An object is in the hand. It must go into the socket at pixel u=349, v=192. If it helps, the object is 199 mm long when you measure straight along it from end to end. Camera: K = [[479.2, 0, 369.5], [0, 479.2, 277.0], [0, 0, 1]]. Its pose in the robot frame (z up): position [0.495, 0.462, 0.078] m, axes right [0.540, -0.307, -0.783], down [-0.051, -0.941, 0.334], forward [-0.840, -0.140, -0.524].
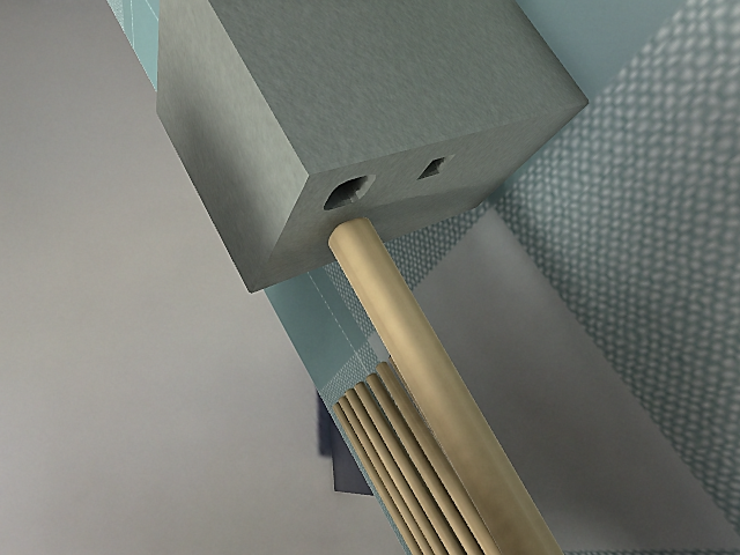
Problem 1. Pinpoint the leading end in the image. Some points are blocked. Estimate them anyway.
[346, 228]

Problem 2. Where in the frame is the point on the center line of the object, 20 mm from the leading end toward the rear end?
[419, 356]

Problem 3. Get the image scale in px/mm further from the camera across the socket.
2.9

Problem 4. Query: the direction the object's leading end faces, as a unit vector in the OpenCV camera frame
[-0.48, -0.85, 0.20]

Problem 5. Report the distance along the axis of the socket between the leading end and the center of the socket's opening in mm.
1.4 mm

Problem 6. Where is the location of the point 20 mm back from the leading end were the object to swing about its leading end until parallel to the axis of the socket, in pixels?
[420, 355]

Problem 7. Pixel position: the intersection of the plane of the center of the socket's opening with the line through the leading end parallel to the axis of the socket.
[341, 220]

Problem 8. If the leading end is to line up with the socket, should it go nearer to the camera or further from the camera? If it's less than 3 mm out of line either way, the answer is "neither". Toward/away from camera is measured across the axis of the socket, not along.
nearer

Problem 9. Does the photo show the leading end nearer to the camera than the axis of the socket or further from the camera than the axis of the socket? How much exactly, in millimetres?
further, 7.6 mm

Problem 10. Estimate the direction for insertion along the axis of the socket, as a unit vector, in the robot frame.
[-0.38, 0.92, 0.00]

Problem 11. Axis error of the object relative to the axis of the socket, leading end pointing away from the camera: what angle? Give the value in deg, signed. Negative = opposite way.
+0.7

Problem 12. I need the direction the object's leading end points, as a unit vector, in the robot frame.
[-0.39, 0.92, -0.01]

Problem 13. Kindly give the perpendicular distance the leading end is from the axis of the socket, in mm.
8.1 mm
